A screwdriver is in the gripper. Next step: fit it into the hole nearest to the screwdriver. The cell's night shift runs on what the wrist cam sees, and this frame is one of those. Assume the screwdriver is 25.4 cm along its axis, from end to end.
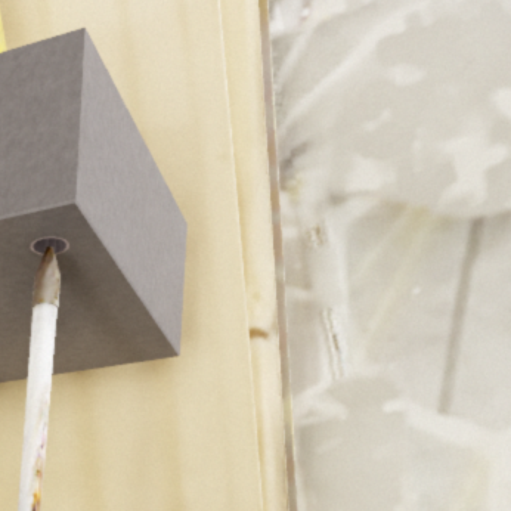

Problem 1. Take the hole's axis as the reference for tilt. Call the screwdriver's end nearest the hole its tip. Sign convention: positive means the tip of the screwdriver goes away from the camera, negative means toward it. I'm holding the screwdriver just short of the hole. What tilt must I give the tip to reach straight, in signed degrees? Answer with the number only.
-3
